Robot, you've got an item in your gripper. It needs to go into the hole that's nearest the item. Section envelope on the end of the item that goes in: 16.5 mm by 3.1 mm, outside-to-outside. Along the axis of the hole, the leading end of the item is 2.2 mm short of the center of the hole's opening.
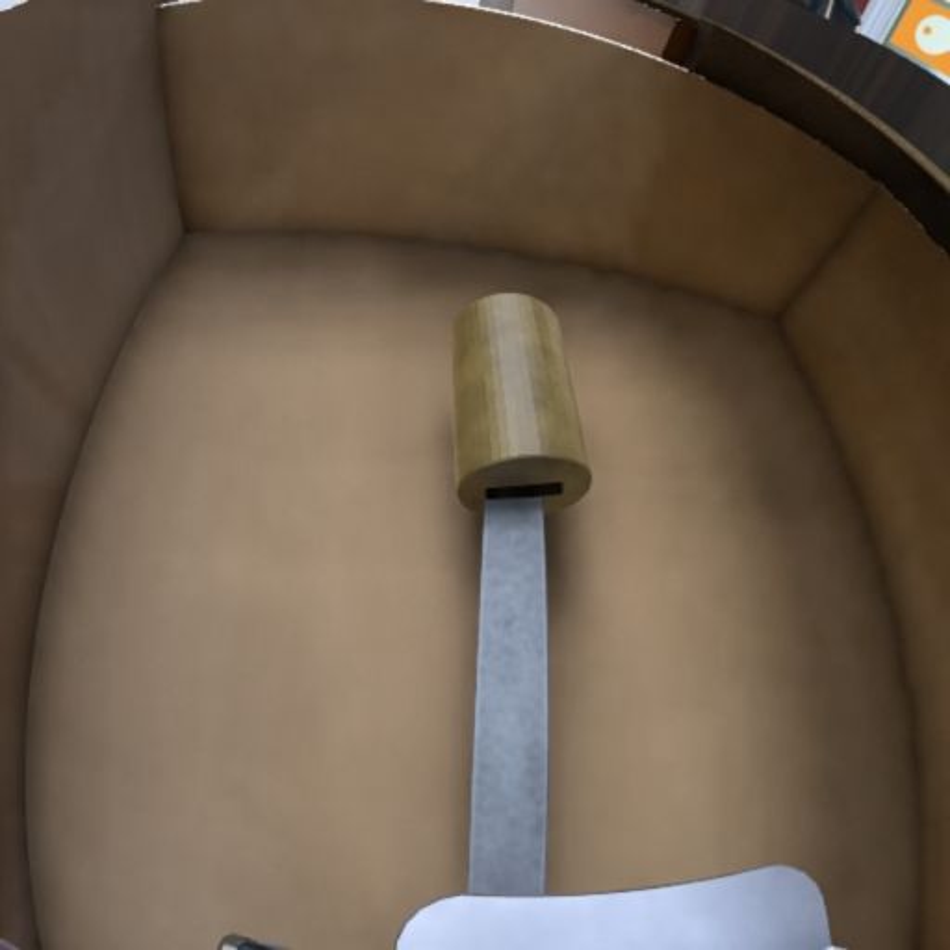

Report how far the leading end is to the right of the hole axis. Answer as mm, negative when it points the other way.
-3.2

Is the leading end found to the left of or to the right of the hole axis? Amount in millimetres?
3.2 mm left

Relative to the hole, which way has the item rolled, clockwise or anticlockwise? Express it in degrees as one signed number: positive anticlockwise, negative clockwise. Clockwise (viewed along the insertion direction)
6

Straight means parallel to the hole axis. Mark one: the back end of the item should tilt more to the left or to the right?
right

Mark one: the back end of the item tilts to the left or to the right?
left

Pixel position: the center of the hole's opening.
[525, 491]

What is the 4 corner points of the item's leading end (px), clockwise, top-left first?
[483, 498], [542, 496], [543, 500], [485, 503]

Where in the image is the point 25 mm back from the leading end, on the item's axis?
[513, 592]

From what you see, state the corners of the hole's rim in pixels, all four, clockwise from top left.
[485, 488], [565, 481], [562, 494], [486, 500]

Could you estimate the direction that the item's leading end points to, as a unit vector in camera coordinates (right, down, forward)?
[0.03, -0.88, 0.48]

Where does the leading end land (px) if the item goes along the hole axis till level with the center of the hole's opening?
[513, 492]

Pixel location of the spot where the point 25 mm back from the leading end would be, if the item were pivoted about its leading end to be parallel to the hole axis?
[522, 591]

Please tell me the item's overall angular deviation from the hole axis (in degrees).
5
